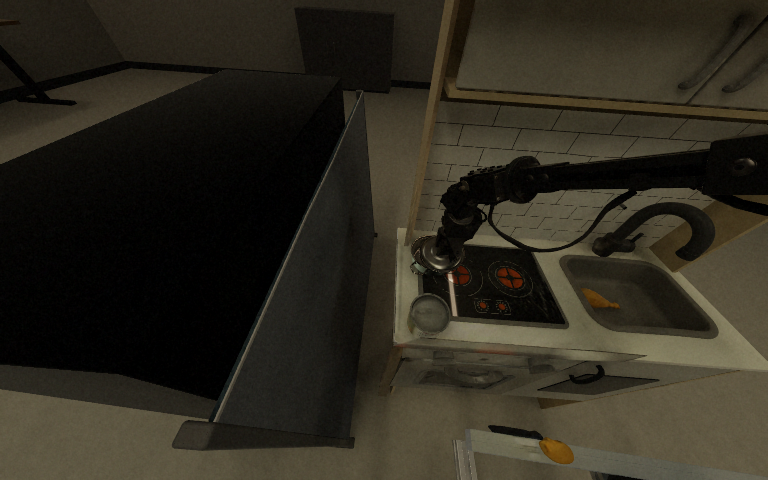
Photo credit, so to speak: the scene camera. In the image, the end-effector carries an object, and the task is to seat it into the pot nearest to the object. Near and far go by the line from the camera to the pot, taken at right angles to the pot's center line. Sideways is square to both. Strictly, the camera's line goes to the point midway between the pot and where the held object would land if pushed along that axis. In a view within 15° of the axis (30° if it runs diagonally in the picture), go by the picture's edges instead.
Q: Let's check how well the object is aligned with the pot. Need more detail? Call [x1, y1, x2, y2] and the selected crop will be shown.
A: [410, 210, 510, 310]
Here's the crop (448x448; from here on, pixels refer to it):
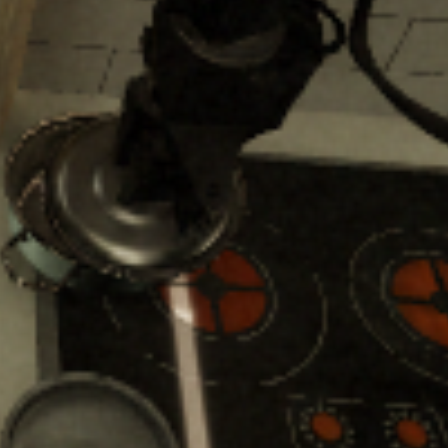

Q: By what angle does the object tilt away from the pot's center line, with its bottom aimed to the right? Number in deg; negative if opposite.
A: 8

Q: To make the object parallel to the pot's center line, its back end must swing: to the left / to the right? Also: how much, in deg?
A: Right, 8 degrees

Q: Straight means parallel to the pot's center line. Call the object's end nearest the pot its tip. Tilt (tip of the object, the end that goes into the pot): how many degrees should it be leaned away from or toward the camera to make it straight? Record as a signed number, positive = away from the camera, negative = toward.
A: -12°

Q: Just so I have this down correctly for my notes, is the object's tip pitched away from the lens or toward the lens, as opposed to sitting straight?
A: Away

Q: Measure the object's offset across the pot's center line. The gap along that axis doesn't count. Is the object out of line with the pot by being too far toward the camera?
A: Yes

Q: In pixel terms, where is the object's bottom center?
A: [140, 191]

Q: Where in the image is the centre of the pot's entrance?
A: [107, 186]

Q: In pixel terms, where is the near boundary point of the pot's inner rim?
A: [80, 259]

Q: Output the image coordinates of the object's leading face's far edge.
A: [164, 113]

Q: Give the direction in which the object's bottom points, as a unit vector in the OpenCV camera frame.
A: [0.16, 0.56, 0.81]

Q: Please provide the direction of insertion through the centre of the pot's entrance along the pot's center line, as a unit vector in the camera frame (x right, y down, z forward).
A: [-0.05, 0.67, 0.74]

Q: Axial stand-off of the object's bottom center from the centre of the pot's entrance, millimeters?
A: Unclear at this size: roughly 0 to 25 mm. A closer look would settle it.

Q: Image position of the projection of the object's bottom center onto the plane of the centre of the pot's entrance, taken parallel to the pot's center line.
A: [132, 214]

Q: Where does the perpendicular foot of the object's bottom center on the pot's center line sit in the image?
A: [114, 163]
